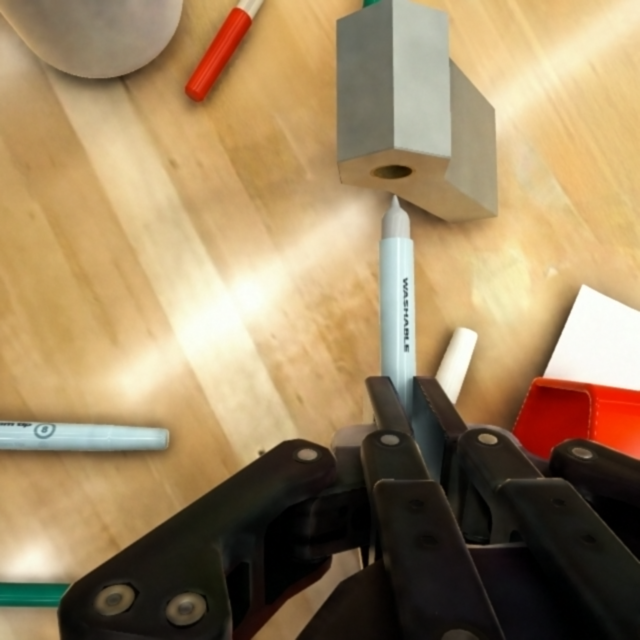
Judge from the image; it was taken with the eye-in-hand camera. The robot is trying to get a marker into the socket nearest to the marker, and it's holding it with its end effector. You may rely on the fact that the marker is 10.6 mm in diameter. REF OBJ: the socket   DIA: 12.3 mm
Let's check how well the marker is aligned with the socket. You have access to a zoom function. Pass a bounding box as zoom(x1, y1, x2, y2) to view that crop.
zoom(250, 80, 500, 330)
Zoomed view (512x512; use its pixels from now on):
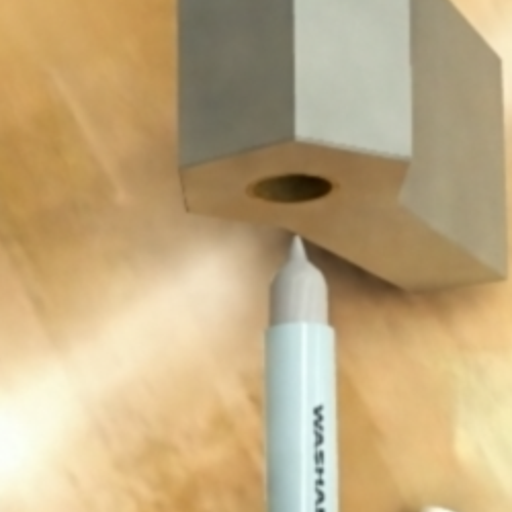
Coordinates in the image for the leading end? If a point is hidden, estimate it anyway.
(296, 236)
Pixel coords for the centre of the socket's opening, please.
(292, 189)
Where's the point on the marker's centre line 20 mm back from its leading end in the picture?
(298, 366)
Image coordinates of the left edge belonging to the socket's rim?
(252, 191)
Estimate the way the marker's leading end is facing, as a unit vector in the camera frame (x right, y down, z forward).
[0.00, -0.99, 0.13]
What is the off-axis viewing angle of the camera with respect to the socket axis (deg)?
70
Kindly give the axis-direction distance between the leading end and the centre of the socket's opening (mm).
8.8
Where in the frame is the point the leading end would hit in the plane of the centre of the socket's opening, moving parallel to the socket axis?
(295, 179)
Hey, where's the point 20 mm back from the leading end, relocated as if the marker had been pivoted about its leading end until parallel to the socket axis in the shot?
(298, 367)
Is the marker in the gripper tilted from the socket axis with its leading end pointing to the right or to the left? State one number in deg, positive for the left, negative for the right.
0
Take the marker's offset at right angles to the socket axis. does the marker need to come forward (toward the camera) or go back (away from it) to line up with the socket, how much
back, 4.1 mm
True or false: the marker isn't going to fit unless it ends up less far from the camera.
False
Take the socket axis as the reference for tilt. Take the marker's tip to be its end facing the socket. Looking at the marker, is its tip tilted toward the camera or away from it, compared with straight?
away
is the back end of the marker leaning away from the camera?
no
